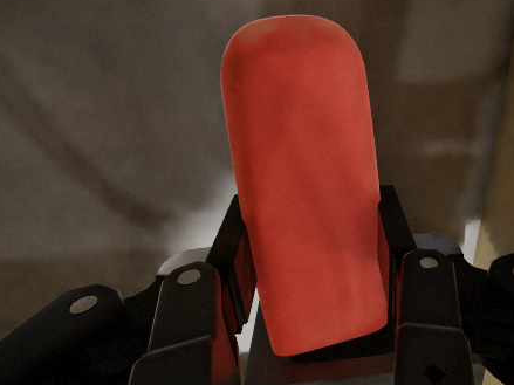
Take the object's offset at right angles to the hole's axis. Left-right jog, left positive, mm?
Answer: -4.4 mm

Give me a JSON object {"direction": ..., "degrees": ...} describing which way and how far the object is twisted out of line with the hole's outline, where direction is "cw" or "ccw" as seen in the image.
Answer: {"direction": "ccw", "degrees": 11}

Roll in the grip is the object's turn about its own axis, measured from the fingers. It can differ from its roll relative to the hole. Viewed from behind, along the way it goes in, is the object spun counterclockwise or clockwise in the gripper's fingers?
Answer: counterclockwise

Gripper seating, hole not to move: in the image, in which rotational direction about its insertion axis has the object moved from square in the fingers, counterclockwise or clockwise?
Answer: Counterclockwise
